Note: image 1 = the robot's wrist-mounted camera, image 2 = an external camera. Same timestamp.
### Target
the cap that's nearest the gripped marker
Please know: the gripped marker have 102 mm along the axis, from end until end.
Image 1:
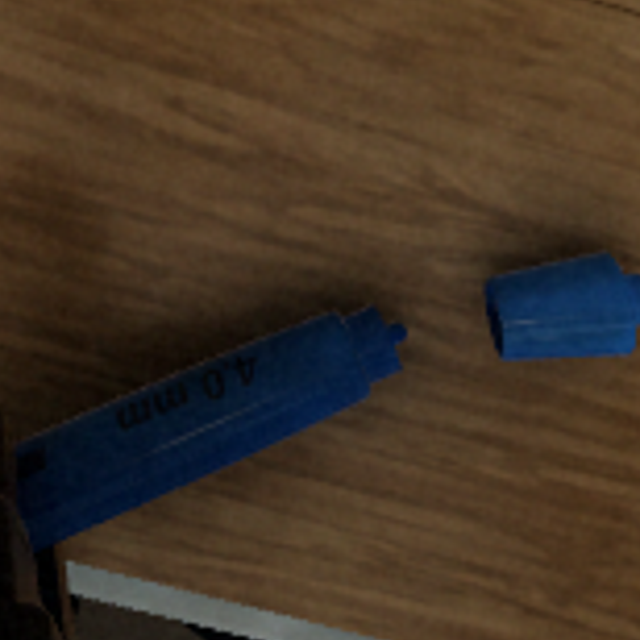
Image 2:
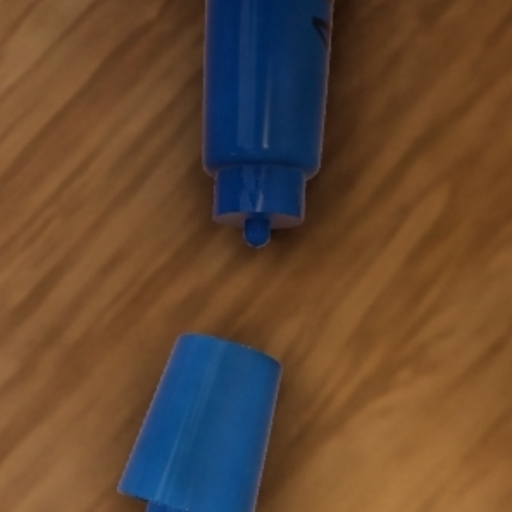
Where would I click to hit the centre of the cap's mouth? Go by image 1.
x=493, y=318
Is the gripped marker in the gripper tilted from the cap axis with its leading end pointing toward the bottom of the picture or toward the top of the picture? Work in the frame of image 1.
Up
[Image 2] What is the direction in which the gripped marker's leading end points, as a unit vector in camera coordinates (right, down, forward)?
[-0.07, 0.99, -0.09]
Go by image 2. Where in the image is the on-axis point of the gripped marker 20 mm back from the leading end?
x=263, y=105
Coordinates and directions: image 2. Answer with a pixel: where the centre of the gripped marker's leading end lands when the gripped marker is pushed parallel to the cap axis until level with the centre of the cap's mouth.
x=225, y=352
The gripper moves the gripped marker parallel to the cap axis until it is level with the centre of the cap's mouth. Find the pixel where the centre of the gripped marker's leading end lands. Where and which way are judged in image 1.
x=491, y=316
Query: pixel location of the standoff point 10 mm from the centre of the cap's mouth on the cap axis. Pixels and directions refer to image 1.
x=437, y=326
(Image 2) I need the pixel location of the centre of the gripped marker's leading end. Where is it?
x=256, y=247
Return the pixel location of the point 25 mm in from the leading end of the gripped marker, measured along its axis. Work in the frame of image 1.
x=279, y=384
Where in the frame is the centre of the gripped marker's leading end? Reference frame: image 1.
x=406, y=328
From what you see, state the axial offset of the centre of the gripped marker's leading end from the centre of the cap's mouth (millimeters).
15.4 mm
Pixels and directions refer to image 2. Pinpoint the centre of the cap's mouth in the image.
x=230, y=351
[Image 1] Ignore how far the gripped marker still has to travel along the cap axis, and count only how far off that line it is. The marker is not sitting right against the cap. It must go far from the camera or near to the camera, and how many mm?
Near to the camera, by 2.2 mm.
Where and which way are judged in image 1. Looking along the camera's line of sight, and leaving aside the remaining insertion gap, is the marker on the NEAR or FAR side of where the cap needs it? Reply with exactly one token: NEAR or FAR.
FAR
